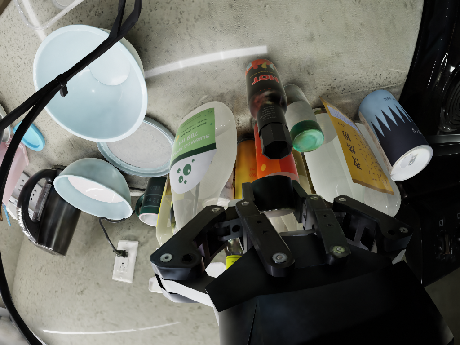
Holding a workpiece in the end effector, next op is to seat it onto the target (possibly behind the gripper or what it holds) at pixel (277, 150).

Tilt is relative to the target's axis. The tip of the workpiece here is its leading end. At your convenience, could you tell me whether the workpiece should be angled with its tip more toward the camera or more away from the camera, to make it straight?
Away

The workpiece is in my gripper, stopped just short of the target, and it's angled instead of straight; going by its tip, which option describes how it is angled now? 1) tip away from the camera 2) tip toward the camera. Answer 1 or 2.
2

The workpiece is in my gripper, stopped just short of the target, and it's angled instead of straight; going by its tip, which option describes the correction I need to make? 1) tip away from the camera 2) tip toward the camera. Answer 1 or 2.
1

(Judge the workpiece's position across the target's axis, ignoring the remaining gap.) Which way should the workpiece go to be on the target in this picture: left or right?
right
